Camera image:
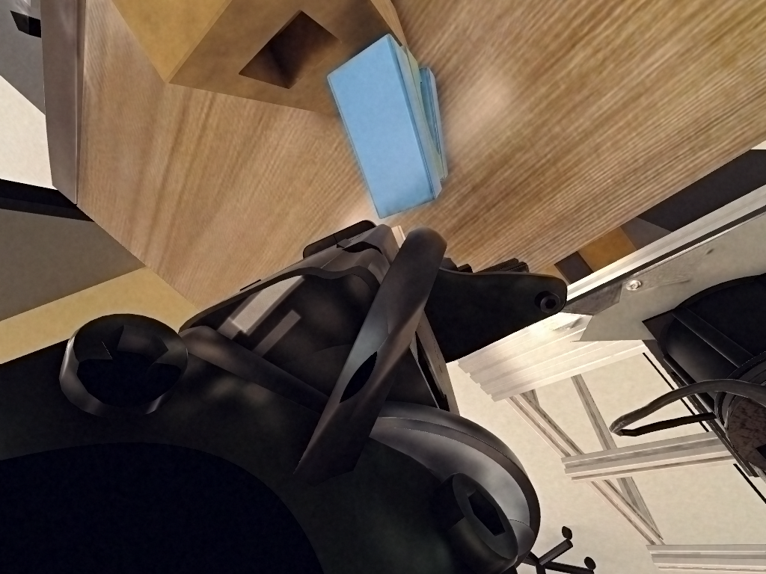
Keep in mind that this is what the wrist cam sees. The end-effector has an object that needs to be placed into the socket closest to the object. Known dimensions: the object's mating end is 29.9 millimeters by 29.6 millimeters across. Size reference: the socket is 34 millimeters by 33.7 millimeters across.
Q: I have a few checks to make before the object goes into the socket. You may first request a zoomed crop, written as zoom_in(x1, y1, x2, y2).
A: zoom_in(120, 0, 550, 430)
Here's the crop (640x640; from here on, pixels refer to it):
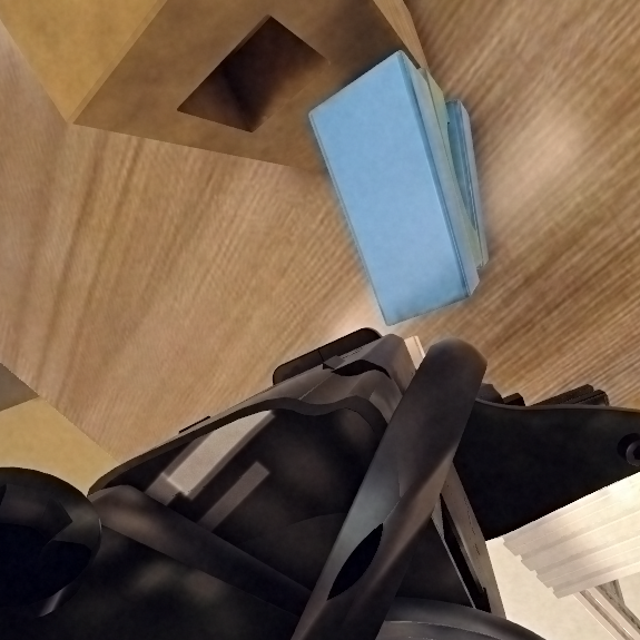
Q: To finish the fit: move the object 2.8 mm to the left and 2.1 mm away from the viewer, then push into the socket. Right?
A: Not yet. That move goes the wrong way. Tilt the object's rear end 9° away from the viewer, pivoting on its leading end. Twist it 17° anticlockwise, as seen from its rear end. Move the object 2.8 mm to the right and 2.1 mm away from the viewer. Then push it straight in.
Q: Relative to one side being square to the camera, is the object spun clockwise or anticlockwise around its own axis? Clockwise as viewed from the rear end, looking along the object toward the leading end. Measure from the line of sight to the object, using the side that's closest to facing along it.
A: anticlockwise
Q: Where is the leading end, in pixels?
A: x=376, y=353
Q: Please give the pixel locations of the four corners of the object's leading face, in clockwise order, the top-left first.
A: x=328, y=375, x=413, y=334, x=417, y=335, x=348, y=367
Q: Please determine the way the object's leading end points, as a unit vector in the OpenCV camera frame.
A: [-0.42, -0.89, -0.17]
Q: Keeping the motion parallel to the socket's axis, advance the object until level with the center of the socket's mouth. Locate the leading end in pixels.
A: x=247, y=86
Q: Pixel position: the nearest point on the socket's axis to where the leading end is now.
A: x=383, y=349
